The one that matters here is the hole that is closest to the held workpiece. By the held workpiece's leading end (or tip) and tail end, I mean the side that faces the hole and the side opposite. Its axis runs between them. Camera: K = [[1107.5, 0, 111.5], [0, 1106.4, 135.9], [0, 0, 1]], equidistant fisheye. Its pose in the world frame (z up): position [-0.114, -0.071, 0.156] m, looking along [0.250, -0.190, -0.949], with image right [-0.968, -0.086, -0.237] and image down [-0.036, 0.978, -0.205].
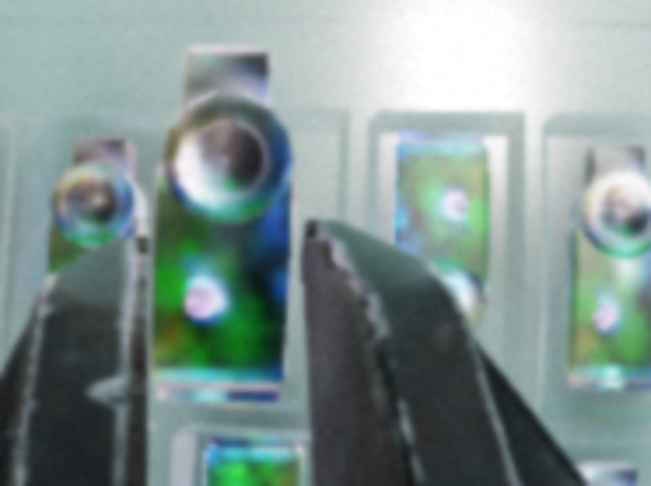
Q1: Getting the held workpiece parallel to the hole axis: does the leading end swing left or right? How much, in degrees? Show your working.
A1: Leading end at (220, 215)
10 mm back along its center line: (226, 234)
If it were straight, that would be at (204, 199)
The difference has a component of 21.0 px right
At about 11.09 px/mm, that's 21.0 / 11.09 = 1.9 mm
Its tail end leans asin(1.9 / 10) = 11° that way, so its leading end points left
So: right, 11°
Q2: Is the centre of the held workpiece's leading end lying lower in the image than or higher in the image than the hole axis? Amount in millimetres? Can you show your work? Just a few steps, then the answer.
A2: Leading end at (220, 215), hole at (264, 257)
Gap along the axis ≈ 39.9 mm
Pushed straight in, it lands at (262, 255)
Its miss has a component of 1.2 px up in the image
Scale that way ≈ 7.46 px/mm
Offset = 1.2 / 7.46 = 0.2 mm
So: higher, 0.2 mm
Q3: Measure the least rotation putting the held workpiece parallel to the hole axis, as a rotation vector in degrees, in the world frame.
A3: [17, 13, 0]
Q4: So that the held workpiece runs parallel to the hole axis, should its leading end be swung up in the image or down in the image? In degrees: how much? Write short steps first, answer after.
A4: Leading end at (220, 215)
10 mm back along its center line: (226, 234)
If it were straight, that would be at (204, 199)
The difference has a component of 34.8 px down in the image
At about 11.09 px/mm, that's 34.8 / 11.09 = 3.1 mm
Its tail end leans asin(3.1 / 10) = 18° that way, so its leading end points up in the image
So: down, 18°
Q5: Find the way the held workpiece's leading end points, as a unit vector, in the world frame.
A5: [0.22, -0.30, -0.93]
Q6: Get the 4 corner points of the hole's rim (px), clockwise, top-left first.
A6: (193, 106), (350, 108), (337, 414), (175, 405)
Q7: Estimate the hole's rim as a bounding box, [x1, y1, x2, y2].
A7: [175, 106, 350, 414]
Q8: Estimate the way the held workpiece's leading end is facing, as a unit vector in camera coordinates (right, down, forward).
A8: [0.04, -0.11, 0.99]
